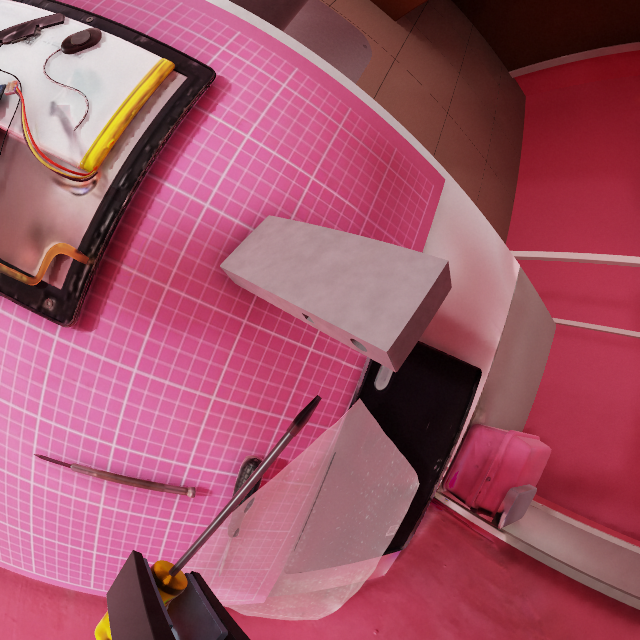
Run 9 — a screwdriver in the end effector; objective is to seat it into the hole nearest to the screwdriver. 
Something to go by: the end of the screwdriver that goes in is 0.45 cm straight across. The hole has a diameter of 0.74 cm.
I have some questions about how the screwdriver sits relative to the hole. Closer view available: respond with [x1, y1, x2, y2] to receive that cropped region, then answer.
[260, 310, 410, 460]
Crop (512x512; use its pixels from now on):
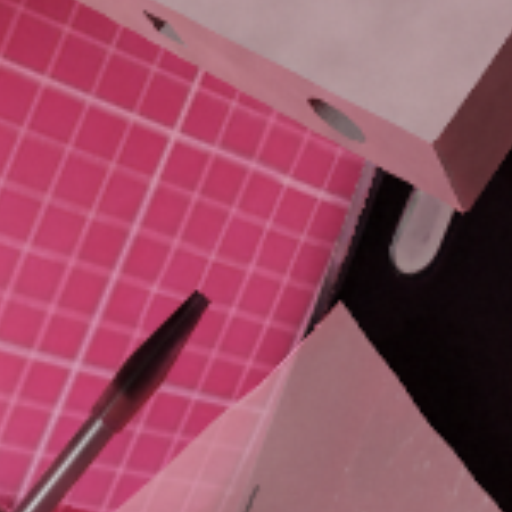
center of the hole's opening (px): (337, 120)
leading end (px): (203, 295)
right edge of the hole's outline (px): (365, 141)
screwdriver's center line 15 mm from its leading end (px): (114, 409)
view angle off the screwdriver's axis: 87.5 degrees
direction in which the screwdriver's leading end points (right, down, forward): [0.60, -0.76, 0.23]
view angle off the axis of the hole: 75.4 degrees
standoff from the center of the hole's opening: 22.7 mm
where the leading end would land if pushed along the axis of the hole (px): (333, 126)
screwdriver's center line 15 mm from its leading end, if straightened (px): (113, 408)
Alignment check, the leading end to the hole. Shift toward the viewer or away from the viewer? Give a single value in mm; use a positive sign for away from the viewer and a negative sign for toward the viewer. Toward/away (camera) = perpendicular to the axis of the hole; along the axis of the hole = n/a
-2.8
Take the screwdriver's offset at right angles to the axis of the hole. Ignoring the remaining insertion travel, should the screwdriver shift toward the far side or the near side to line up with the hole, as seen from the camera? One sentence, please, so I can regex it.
It should shift toward the near side.
